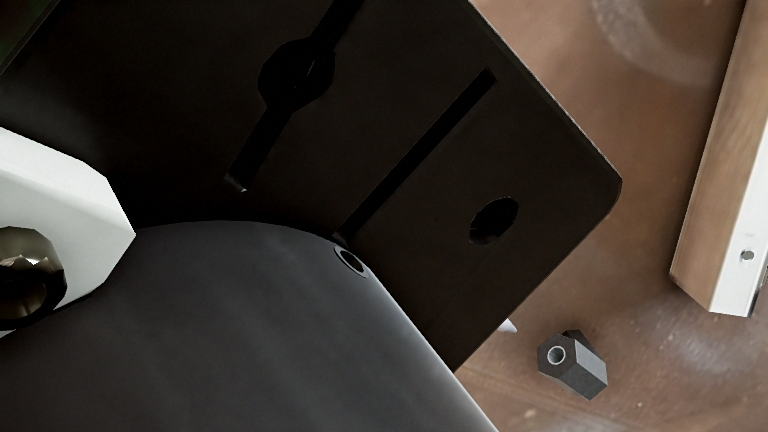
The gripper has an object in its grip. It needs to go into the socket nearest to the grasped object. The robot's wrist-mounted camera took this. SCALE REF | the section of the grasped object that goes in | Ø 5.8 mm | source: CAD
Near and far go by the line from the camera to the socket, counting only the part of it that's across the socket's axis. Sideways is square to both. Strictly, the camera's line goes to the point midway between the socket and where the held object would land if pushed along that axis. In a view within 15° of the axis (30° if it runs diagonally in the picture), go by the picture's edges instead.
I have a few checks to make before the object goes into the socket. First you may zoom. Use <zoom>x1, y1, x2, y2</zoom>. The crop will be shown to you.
<zoom>500, 320, 600, 420</zoom>
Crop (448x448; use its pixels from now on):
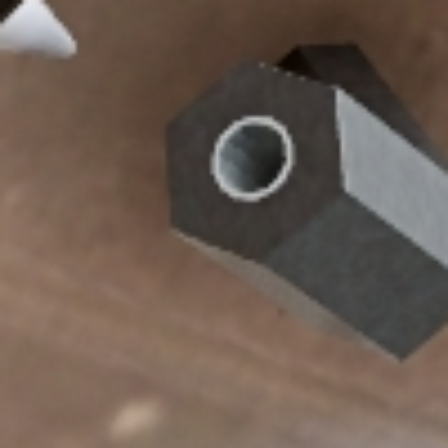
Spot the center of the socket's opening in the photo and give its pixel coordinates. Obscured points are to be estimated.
[252, 157]
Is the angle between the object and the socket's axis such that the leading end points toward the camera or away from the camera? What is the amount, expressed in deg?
Unclear from this view: probably between 2° toward and 28° away. I'd look again from closer, or from another side.
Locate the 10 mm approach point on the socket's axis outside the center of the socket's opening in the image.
[203, 121]
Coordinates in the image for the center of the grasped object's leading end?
[64, 47]
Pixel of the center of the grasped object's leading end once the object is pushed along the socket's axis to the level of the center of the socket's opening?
[227, 165]
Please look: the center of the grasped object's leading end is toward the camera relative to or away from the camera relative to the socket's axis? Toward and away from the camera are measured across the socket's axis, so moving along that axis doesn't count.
Away
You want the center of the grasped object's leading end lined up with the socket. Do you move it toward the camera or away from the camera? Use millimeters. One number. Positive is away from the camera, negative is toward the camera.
-1.7
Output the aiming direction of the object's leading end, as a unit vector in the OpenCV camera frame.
[0.50, 0.32, 0.80]
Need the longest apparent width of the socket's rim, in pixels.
74 px
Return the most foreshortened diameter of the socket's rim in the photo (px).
64 px
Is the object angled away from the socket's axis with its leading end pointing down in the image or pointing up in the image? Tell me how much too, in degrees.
Can't tell exactly from this view: somewhere between 22° up and 8° down. A closer look or another angle would help.
